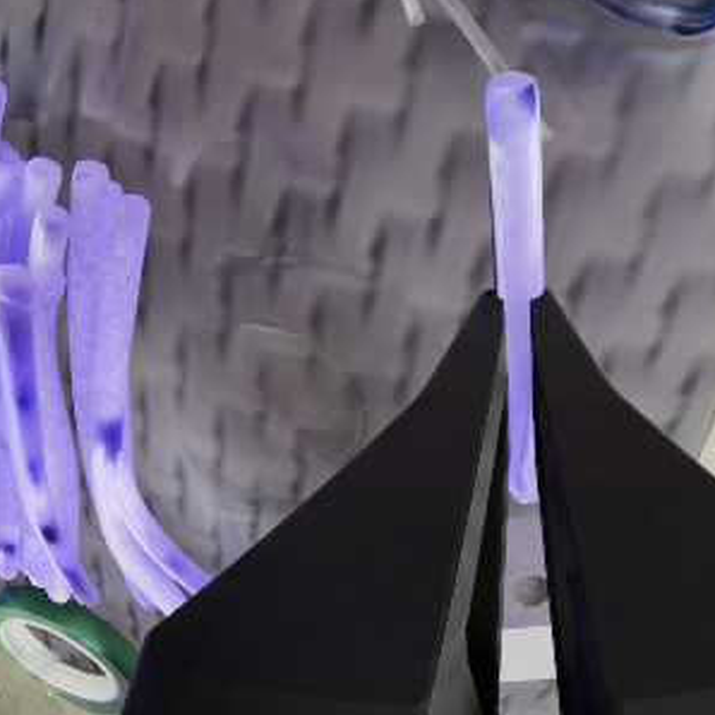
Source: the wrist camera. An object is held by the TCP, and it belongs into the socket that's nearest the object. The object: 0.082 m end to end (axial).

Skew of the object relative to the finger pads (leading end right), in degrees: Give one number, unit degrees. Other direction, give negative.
0
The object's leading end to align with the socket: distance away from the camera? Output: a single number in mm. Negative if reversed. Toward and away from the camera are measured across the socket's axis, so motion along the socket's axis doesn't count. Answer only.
-6.5
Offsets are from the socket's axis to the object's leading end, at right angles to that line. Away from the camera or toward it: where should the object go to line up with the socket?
Toward it
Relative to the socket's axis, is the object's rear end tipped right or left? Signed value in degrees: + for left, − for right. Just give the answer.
+1
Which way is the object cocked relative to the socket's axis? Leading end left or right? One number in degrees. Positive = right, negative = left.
+1
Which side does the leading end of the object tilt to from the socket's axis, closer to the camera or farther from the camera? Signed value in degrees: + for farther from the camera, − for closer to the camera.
-4
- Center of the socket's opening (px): (531, 590)
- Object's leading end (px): (527, 494)
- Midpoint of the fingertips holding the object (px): (518, 318)
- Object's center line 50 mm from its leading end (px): (519, 284)
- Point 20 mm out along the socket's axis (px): (531, 548)
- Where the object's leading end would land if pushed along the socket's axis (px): (529, 565)
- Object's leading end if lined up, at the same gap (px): (531, 522)
